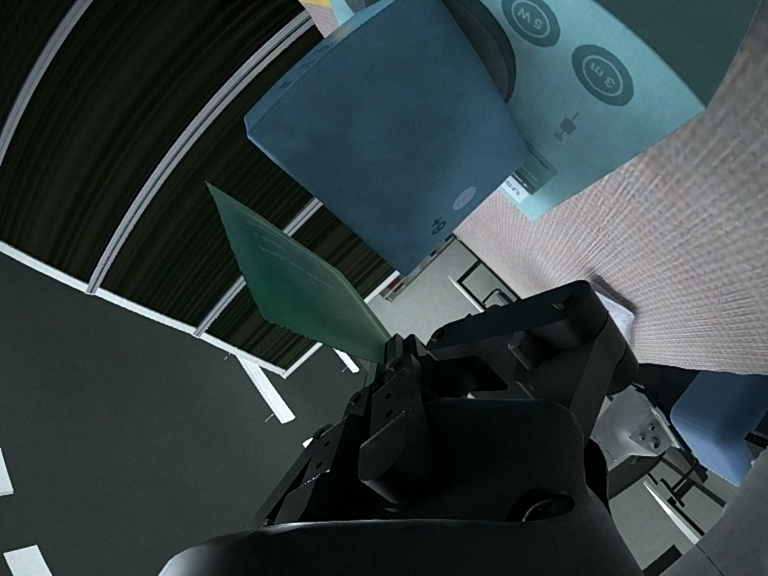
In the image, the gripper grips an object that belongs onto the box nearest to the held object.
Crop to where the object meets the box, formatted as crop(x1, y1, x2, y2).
crop(150, 10, 590, 450)
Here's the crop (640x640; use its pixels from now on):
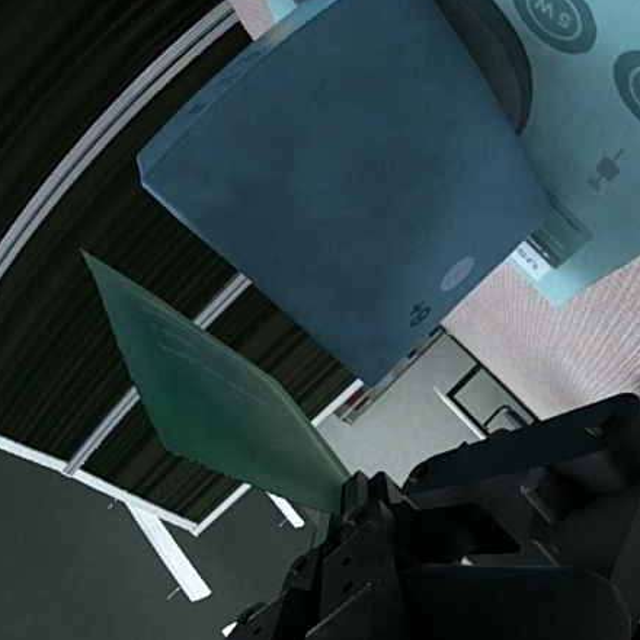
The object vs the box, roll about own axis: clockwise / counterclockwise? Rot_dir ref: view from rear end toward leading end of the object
Clockwise
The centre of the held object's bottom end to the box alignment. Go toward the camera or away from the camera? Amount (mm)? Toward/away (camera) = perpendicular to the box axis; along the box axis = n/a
Hard to tell from this view: probably between 3.0 mm toward and 14.0 mm away. I'd look again from closer, or from another side.
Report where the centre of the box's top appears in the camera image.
[242, 263]
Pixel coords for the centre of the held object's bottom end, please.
[249, 392]
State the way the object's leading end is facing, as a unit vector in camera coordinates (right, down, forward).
[0.70, -0.70, -0.12]
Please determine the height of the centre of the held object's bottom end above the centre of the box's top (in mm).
25.8 mm
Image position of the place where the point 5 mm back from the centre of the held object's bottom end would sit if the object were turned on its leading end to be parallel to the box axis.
[237, 404]
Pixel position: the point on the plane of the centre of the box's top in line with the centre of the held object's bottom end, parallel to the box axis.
[309, 329]
